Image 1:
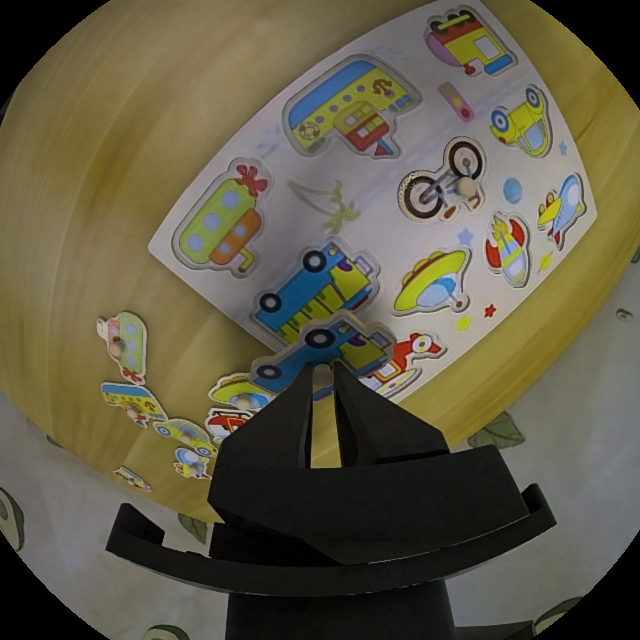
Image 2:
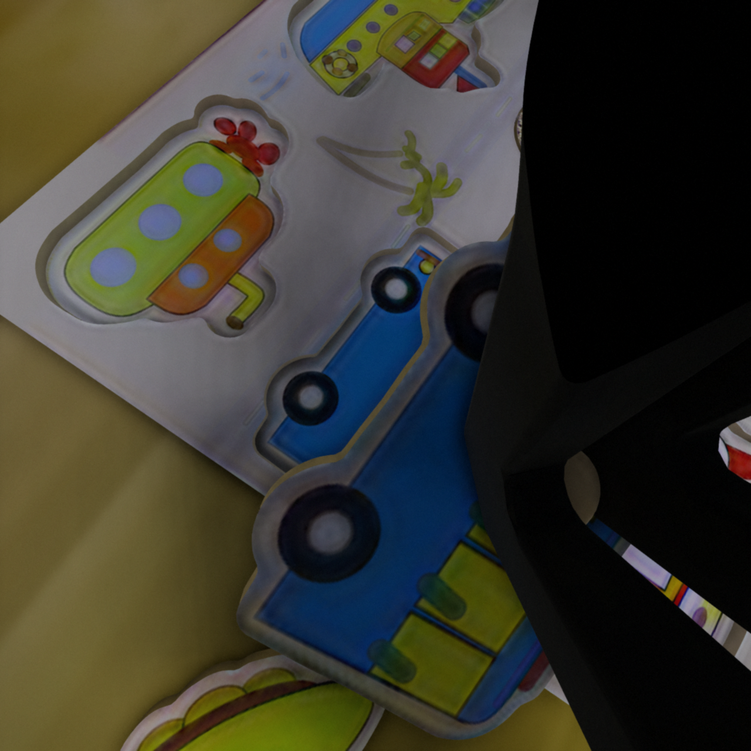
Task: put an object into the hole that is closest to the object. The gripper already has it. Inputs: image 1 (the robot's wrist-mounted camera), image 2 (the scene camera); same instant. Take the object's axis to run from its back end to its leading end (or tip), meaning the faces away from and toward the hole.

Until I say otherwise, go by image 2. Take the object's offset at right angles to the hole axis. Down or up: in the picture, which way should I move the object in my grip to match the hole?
up
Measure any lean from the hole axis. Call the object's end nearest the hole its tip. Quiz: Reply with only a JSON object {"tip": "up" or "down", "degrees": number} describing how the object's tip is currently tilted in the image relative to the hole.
{"tip": "up", "degrees": 15}
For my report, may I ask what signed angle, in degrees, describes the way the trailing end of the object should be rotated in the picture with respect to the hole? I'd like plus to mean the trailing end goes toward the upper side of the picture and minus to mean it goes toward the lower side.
+15°
